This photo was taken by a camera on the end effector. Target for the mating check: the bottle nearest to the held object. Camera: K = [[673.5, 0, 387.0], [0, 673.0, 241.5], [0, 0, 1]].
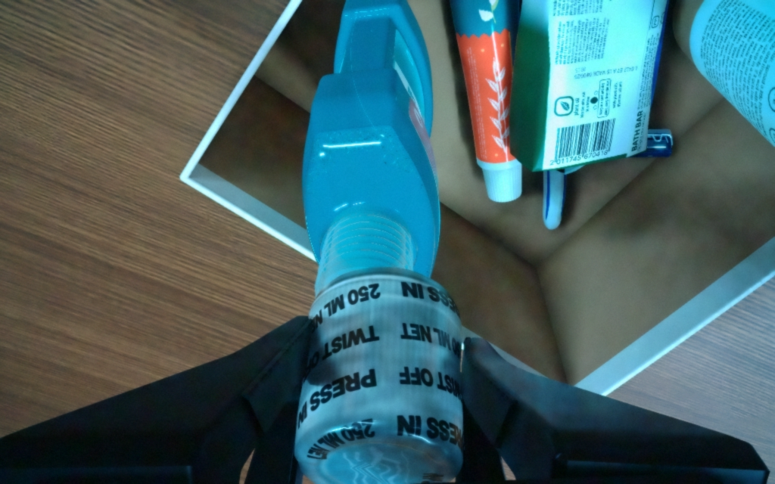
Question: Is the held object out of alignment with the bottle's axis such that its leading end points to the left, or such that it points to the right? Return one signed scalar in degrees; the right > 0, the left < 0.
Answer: -1

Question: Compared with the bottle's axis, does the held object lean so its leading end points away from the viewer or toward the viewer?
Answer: toward

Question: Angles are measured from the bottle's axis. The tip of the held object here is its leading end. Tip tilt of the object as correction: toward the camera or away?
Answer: As correction, the tip should be tilted 13° away from the camera.

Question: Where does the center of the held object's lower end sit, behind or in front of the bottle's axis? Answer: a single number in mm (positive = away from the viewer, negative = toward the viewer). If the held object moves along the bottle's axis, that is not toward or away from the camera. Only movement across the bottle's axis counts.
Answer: -11

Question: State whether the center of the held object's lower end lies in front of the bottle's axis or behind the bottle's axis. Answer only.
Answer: in front

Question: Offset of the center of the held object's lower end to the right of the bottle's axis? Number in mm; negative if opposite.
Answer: 5

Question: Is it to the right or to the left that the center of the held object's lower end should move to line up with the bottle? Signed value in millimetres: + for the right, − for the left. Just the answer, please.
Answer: -5
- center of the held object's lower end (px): (385, 309)
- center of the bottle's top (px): (362, 305)
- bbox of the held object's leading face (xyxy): [314, 263, 456, 348]
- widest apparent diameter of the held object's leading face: 141 px
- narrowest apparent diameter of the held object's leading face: 85 px
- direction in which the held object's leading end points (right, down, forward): [0.03, -0.74, 0.67]
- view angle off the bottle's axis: 40 degrees
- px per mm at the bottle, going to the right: 4.1
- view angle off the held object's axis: 53 degrees
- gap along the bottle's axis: 14 mm
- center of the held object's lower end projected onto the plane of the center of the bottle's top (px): (387, 272)
